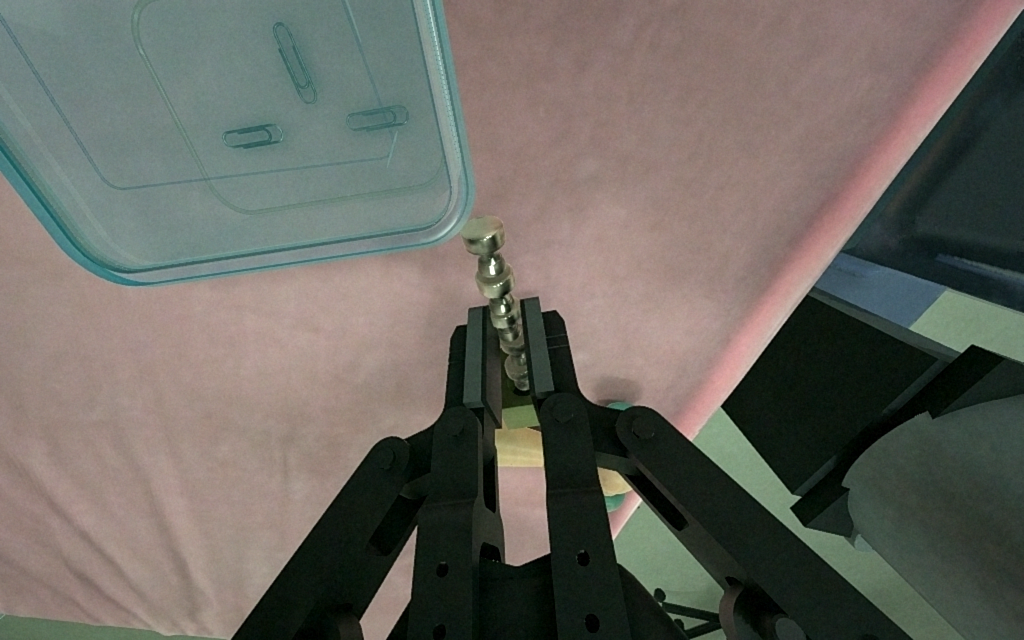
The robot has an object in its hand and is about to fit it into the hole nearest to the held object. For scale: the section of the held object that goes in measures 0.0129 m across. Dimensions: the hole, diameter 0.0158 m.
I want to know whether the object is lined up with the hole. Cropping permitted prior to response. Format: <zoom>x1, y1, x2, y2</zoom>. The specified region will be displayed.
<zoom>450, 280, 600, 430</zoom>
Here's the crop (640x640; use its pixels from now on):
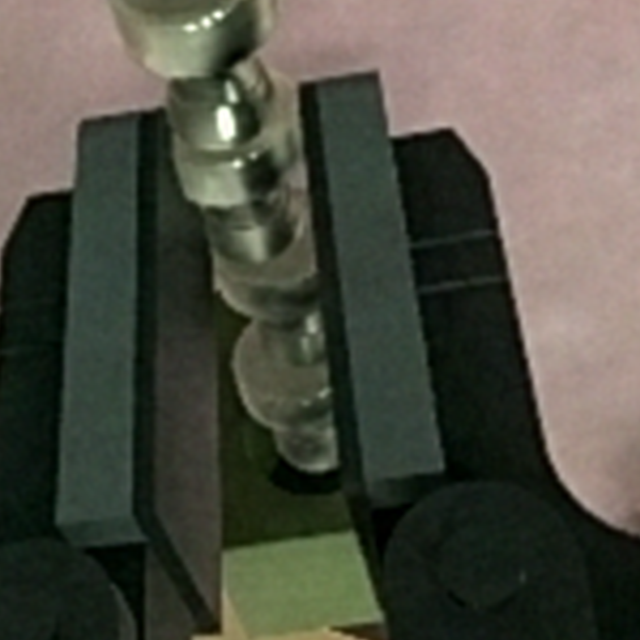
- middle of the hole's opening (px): (313, 428)
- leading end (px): (321, 440)
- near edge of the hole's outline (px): (328, 495)
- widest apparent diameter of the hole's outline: 141 px
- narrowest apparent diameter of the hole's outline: 132 px
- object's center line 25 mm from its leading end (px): (280, 295)
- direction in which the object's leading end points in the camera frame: [0.19, 0.68, 0.70]
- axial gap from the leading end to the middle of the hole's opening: 5.2 mm
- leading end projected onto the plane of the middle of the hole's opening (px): (325, 457)

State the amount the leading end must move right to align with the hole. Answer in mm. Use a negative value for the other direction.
-0.6

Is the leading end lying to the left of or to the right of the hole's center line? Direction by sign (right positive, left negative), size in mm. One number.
+0.6

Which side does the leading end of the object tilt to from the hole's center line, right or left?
right

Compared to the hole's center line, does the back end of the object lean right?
no

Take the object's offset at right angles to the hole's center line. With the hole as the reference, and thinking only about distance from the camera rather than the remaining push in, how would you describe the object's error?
Closer to the camera than the target

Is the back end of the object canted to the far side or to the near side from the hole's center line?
far side

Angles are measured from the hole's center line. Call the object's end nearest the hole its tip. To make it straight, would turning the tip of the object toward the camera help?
No
